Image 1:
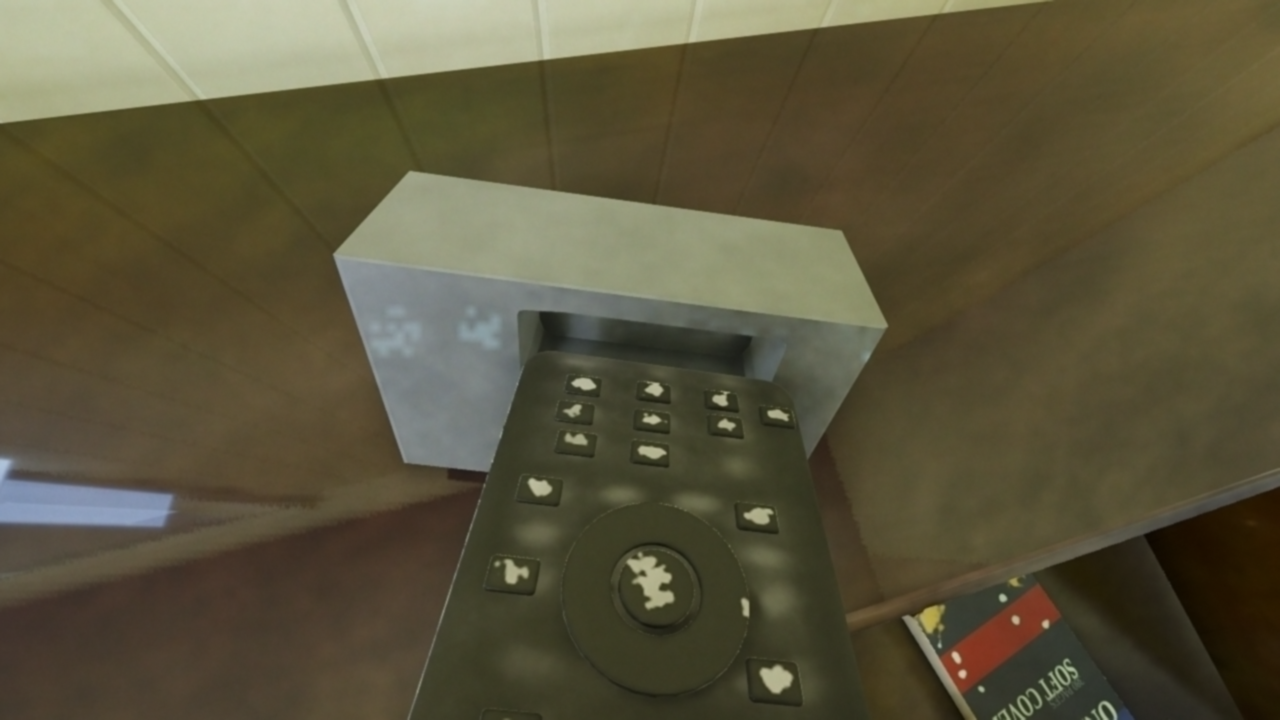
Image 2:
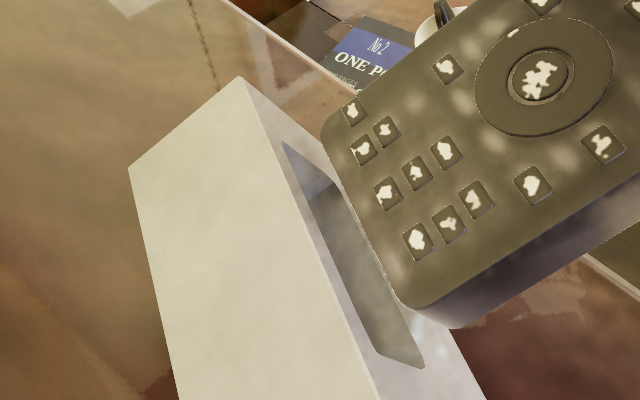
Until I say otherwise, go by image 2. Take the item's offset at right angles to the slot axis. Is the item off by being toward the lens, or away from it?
Away from the lens, 3 mm.
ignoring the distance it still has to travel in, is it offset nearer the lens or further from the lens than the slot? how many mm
further from the lens, 3 mm
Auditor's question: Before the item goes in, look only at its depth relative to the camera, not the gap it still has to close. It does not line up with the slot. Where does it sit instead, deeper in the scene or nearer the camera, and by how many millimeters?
Deeper in the scene, 3 mm
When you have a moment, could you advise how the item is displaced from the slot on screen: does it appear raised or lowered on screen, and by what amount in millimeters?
Raised, 1 mm
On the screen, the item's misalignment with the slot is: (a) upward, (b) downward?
(a) upward
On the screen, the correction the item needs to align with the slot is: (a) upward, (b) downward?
(b) downward
